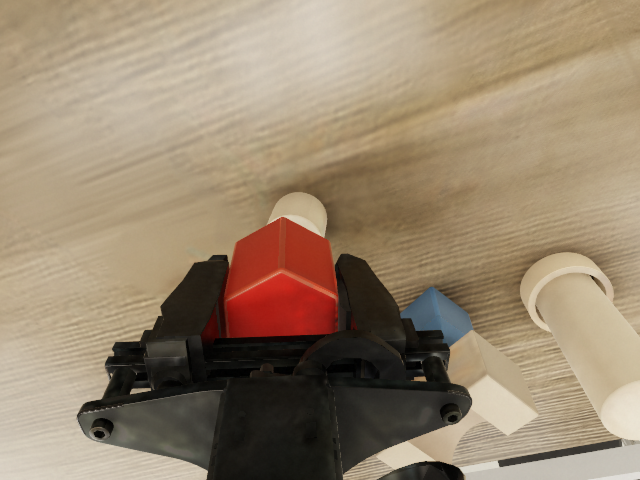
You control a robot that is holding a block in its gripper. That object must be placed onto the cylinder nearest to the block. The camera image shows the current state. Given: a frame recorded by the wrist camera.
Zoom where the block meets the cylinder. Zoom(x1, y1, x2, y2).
zoom(160, 130, 380, 350)
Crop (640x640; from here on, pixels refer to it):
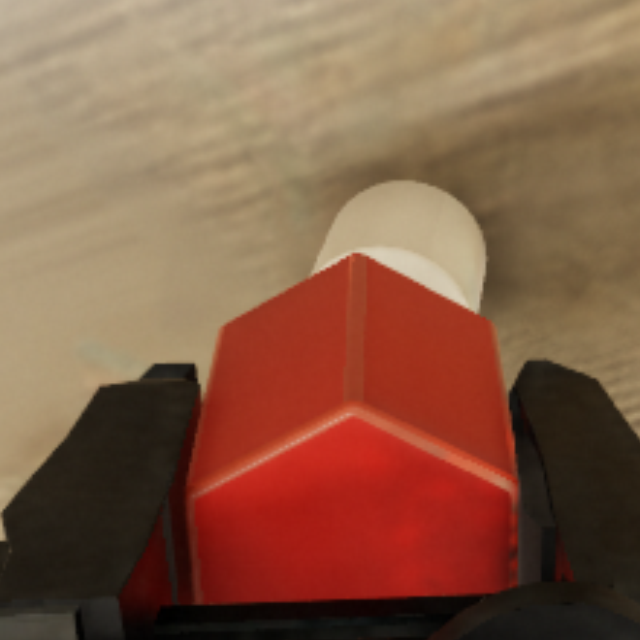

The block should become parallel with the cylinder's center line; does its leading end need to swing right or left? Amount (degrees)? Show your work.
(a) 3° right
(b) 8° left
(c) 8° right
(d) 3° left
Leading end at x=360, y=391
30 mm back along its center line: x=357, y=518
If it were straight, that would be at x=323, y=511
The difference has a component of 35.0 px right
At about 8.21 px/mm, that's 35.0 / 8.21 = 4.3 mm
Its rear end leans asin(4.3 / 30) = 8° that way, so its leading end points left
=> c

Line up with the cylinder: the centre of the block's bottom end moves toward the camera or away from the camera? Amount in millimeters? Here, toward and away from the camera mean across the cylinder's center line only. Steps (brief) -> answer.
Leading end at x=360, y=391, cylinder at x=384, y=329
Gap along the axis ≈ 27.1 mm
Pushed straight on, it lands at x=386, y=307
Its miss has a component of 21.3 px toward the camera
Scale that way ≈ 5.58 px/mm
Offset = 21.3 / 5.58 = 3.8 mm
=> away, 3.8 mm

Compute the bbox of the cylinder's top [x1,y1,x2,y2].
[295, 247, 473, 406]

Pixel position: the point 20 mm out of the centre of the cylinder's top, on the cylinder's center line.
x=366, y=390

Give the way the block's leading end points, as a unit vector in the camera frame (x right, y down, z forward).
[-0.06, -0.47, 0.88]
